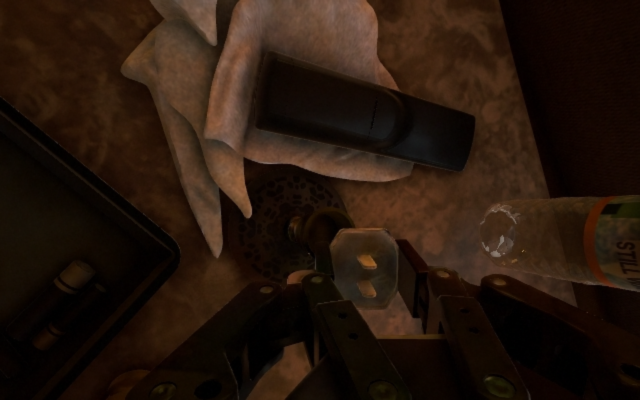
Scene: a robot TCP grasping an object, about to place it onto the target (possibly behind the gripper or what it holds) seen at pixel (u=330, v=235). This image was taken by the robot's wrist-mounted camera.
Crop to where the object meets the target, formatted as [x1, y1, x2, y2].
[240, 160, 420, 340]
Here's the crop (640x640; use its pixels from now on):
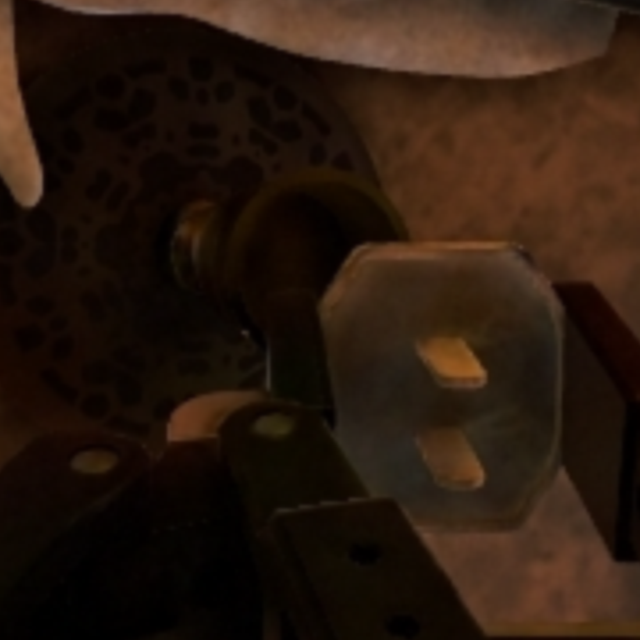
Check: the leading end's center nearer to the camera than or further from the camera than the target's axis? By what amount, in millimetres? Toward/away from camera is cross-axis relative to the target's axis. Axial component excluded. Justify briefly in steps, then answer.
Leading end at (436, 385), target at (322, 267)
Gap along the axis ≈ 15.8 mm
Pushed straight on, it lands at (389, 369)
Its miss has a component of 89.9 px further from the camera
Scale that way ≈ 6.28 px/mm
Offset = 89.9 / 6.28 = 14.3 mm
Answer: further, 14.3 mm
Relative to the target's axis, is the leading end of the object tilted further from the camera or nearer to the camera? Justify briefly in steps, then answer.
Leading end at (436, 385)
10 mm back along its center line: (449, 409)
If it were straight, that would be at (469, 396)
The difference has a component of 14.9 px nearer to the camera
At about 7.01 px/mm, that's 14.9 / 7.01 = 2.1 mm
Its rear end leans asin(2.1 / 10) = 12° that way, so its leading end points further from the camera
Answer: further
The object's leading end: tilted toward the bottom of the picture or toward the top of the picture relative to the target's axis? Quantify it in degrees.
up, 13°
